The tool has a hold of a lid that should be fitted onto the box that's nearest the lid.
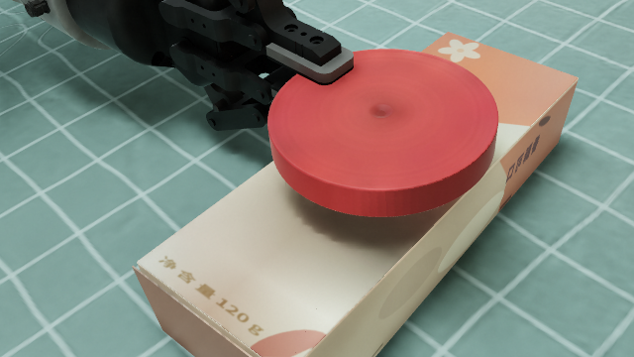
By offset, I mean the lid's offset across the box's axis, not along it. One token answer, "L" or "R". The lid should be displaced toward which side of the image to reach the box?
R
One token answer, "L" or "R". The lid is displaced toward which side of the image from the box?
L
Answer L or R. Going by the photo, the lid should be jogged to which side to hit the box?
R
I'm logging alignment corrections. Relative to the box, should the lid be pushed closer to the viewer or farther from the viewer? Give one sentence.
It should be pushed farther from the viewer.
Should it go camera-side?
No.
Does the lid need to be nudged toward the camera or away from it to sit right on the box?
Away from it
